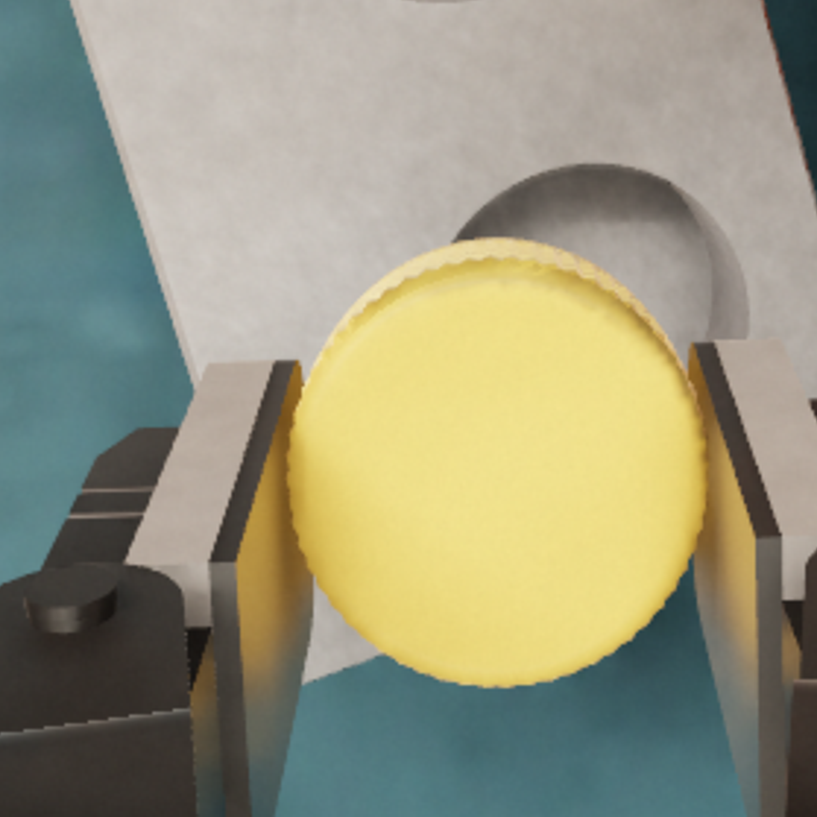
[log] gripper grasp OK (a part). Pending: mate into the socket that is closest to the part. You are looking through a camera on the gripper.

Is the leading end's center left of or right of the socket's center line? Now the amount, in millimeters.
left, 16.4 mm

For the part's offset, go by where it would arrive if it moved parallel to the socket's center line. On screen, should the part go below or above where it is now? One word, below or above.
below

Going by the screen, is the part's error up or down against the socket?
The error is up on the screen.

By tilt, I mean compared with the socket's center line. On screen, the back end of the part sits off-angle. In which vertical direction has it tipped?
Up

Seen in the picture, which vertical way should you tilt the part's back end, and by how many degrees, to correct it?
Down, 10.2°
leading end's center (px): (498, 431)
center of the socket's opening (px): (588, 329)
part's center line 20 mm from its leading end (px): (498, 473)
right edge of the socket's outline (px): (749, 319)
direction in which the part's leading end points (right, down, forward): [-0.02, 0.09, 1.00]
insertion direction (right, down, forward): [-0.22, -0.09, 0.97]
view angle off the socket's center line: 20.8°
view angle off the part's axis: 8.1°
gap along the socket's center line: 36.0 mm
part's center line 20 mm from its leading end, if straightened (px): (555, 522)
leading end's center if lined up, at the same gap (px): (695, 447)
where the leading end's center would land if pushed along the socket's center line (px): (424, 314)
